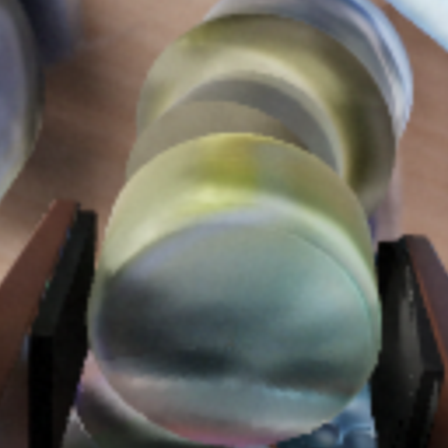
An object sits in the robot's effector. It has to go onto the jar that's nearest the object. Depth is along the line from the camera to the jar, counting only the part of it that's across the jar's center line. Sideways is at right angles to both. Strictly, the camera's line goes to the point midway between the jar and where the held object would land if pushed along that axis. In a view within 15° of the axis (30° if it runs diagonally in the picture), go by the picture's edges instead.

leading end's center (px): [238, 258]
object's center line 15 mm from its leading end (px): [235, 311]
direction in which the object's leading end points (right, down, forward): [0.05, -0.49, 0.87]
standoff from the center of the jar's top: 8 mm
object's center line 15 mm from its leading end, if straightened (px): [216, 301]
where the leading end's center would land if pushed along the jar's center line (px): [248, 238]

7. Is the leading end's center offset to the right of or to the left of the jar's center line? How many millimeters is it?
7 mm right

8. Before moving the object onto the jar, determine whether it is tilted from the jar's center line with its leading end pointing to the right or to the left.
left

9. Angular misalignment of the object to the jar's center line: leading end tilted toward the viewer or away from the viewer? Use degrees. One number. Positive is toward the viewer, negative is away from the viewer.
0

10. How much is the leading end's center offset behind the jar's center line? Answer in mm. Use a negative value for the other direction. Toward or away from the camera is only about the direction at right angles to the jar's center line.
+4

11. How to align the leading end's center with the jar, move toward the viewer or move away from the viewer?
toward
